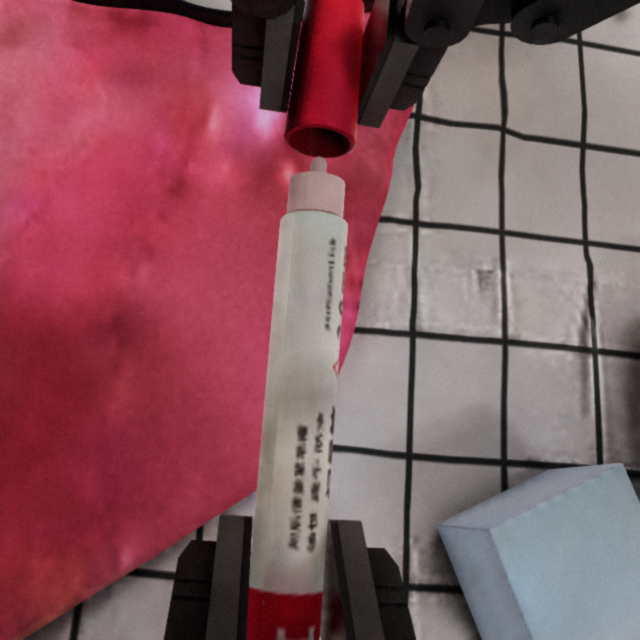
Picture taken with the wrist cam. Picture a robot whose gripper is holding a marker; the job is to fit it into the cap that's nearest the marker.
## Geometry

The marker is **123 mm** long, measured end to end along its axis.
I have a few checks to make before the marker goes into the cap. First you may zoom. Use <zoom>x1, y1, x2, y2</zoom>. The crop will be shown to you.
<zoom>170, 100, 420, 350</zoom>
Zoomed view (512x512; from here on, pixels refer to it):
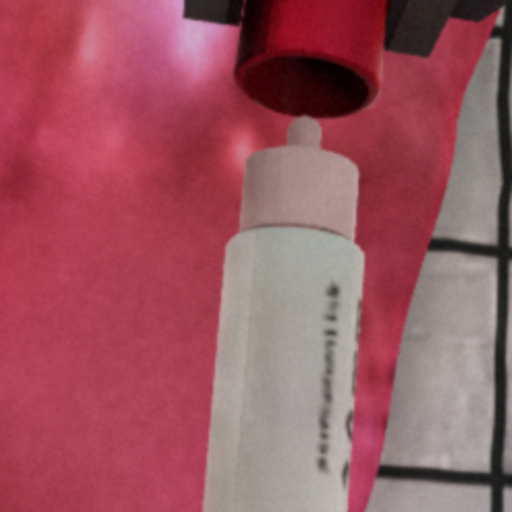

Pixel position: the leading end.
(305, 116)

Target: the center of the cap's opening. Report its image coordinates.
(306, 87)

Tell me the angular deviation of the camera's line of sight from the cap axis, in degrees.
63 degrees

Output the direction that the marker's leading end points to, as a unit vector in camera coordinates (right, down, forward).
[0.07, -0.98, 0.19]

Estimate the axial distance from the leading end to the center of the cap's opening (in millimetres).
3.5 mm

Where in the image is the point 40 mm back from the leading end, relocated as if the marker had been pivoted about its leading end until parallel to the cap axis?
(267, 469)

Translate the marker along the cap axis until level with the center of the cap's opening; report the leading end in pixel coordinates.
(309, 87)

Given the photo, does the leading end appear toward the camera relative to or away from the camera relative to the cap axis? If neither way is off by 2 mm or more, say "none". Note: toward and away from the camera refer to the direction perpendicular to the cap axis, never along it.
none

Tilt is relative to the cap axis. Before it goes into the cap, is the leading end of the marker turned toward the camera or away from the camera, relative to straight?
toward

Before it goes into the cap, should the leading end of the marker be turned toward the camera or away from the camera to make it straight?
away
